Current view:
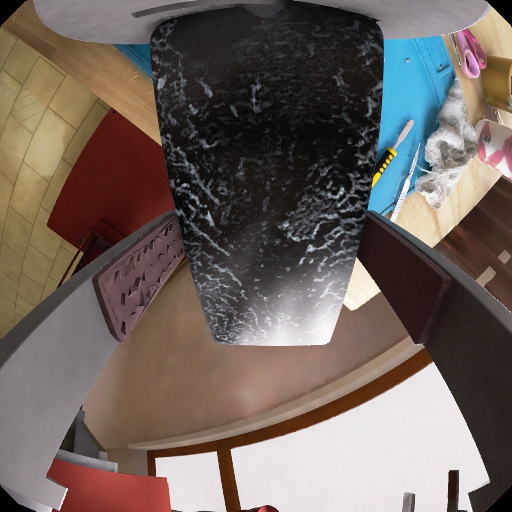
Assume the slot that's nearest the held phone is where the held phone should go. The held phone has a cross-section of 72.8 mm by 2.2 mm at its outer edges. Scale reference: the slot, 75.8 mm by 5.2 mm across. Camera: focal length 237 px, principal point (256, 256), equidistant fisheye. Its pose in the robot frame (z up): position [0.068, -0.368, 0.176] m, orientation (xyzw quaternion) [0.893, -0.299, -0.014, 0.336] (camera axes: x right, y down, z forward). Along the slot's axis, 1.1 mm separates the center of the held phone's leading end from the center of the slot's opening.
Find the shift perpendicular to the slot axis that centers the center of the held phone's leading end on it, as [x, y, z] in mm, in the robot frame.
[-0.2, 0.1, 2.0]
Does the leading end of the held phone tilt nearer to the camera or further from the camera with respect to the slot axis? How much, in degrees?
Further, 1°
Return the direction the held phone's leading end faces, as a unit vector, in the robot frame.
[0.52, 0.86, -0.02]
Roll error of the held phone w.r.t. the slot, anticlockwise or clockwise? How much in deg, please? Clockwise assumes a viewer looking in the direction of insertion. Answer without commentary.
Anticlockwise, 13°
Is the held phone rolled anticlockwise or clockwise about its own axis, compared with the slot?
Anticlockwise
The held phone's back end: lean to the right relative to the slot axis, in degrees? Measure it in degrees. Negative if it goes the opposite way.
0
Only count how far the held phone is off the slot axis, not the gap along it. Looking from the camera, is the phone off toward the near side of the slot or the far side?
Far side
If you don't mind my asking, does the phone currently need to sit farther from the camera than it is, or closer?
closer
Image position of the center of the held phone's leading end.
(264, 6)
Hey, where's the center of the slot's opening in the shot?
(265, 1)
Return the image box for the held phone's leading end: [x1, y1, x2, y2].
[158, 16, 372, 23]
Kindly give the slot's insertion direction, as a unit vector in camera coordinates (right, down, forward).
[-0.04, -0.78, -0.62]
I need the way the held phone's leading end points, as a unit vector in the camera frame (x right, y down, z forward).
[-0.04, -0.79, -0.61]
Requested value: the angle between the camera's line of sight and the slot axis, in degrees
67°
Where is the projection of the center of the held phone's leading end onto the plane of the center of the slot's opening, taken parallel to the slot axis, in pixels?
(264, 3)
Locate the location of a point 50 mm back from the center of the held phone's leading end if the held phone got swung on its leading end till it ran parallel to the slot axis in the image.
(269, 152)
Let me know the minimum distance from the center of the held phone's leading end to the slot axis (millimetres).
2.0 mm
